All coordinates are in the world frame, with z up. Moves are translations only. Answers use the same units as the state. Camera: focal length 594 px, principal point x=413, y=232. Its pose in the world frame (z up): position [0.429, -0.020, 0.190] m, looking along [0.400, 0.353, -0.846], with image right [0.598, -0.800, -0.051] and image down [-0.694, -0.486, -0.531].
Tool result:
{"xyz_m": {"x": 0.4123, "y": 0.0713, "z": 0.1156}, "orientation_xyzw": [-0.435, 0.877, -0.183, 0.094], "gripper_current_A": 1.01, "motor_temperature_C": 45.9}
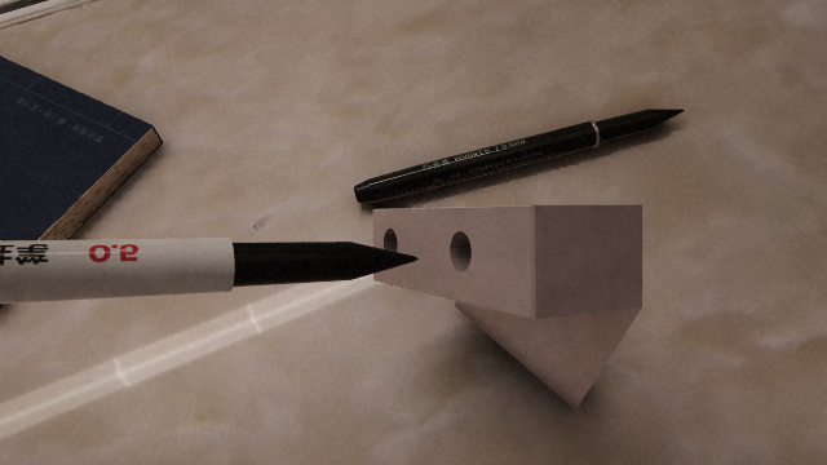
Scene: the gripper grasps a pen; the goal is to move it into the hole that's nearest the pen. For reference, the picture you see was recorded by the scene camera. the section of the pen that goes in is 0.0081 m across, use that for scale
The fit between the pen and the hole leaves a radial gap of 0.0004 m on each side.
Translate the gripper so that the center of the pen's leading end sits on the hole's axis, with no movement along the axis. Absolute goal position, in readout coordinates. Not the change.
{"x": 0.4129, "y": 0.0701, "z": 0.1182}
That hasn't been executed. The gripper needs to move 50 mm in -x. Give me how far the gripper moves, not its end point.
{"x": -0.0500, "y": 0.0000, "z": 0.0000}
